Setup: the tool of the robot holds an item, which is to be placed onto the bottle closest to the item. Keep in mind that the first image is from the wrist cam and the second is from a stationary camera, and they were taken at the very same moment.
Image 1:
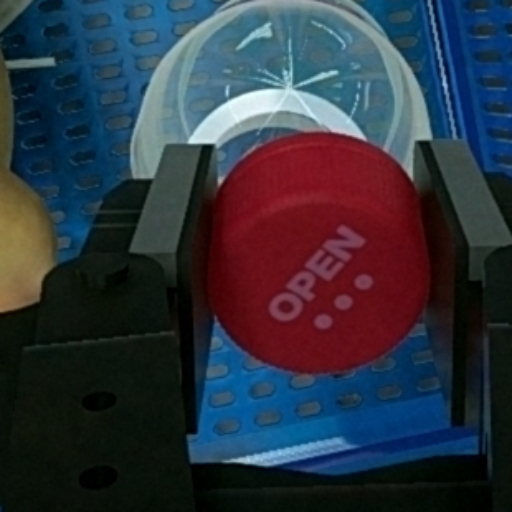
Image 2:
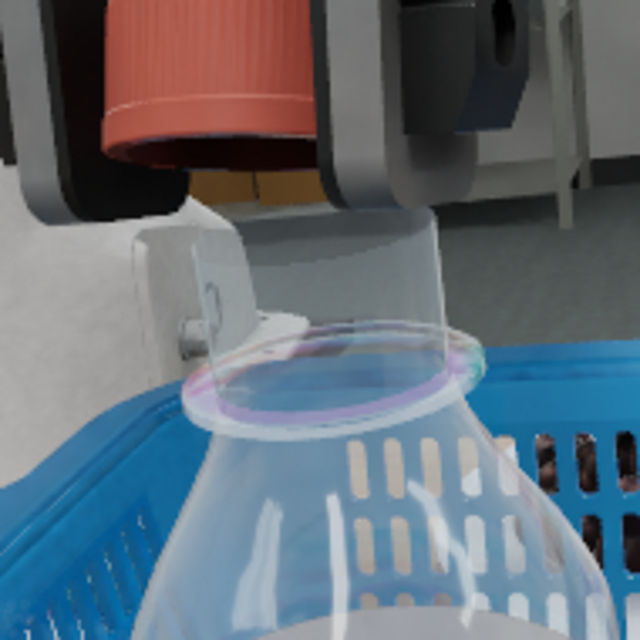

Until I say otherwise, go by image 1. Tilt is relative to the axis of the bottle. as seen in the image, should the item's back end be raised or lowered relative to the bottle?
it should be raised.
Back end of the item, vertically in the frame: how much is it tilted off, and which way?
20°, down
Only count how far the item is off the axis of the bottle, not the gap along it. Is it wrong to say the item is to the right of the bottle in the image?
No
